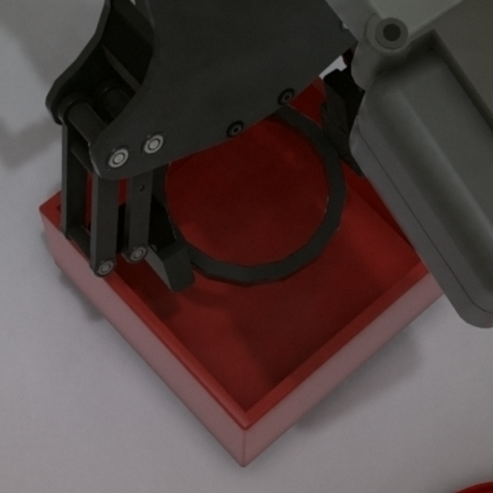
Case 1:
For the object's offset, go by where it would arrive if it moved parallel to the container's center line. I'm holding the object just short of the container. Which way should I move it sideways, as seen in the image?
Right.
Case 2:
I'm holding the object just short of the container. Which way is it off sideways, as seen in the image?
Left.
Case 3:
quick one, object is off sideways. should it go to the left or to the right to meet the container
to the right
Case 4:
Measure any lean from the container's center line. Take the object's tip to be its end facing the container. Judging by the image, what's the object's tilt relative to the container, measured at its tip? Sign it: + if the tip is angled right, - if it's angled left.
-3°
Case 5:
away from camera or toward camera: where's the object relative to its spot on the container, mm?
away from camera, 3.1 mm
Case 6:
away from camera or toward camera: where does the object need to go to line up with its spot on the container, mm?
toward camera, 3.1 mm
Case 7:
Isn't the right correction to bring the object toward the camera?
Yes
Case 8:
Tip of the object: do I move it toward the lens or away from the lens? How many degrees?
Toward the lens, 3°
